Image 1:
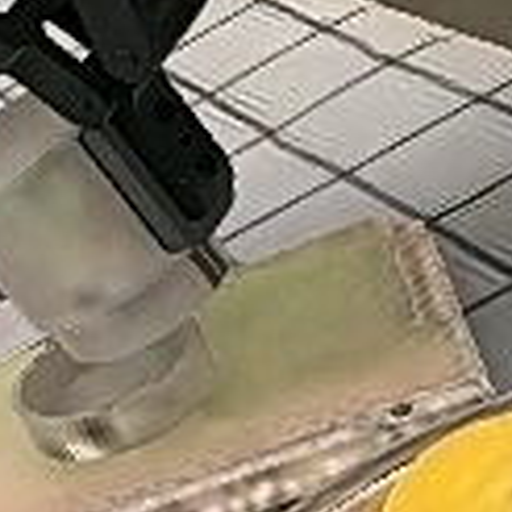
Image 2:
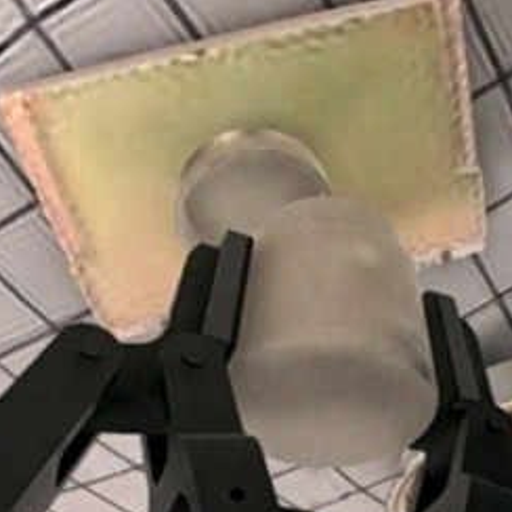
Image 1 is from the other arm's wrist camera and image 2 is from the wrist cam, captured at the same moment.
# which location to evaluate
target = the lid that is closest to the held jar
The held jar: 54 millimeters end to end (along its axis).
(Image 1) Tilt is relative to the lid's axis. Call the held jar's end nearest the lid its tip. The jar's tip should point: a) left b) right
a
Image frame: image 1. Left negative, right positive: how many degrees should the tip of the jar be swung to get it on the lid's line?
-10°
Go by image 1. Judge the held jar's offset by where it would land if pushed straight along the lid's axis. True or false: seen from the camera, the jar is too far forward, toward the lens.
True
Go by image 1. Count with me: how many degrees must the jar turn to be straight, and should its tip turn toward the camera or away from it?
3 degrees, away from the camera.
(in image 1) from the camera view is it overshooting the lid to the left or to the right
to the right
